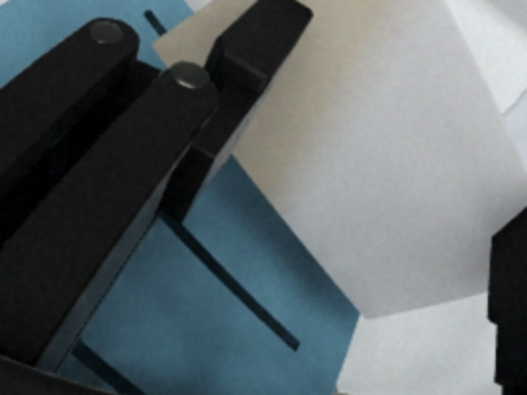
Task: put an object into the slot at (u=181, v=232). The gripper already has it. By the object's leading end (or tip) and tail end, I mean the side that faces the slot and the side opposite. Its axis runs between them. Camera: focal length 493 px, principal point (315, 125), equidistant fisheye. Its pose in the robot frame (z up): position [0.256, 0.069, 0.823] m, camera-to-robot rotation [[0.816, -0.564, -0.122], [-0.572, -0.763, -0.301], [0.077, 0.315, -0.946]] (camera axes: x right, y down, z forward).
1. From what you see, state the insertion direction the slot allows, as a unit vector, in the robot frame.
[-0.88, 0.00, -0.47]
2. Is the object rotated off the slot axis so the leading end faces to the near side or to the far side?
near side
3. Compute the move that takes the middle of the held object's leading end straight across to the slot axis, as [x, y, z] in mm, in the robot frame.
[-4.7, 6.4, 8.9]
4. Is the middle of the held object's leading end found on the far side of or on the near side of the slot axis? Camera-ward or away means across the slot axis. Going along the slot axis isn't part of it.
far side
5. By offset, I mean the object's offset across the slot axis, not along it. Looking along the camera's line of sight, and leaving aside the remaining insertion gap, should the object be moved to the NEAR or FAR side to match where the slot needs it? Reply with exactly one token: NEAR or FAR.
NEAR
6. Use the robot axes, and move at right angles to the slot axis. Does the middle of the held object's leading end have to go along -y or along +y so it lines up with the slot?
+y
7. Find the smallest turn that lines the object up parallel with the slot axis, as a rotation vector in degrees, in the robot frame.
[-2, -6, 3]
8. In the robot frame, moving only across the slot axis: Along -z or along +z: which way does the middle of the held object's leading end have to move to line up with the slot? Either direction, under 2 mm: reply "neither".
+z
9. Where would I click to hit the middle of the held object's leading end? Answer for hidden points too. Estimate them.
(272, 204)
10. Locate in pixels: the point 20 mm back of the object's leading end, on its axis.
(363, 171)
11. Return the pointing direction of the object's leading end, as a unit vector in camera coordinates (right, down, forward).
[-0.82, 0.36, 0.46]
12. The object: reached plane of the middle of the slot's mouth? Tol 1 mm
no
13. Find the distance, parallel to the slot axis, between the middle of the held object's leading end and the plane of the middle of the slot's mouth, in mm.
14 mm
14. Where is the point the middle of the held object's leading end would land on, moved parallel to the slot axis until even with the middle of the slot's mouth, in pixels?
(225, 220)
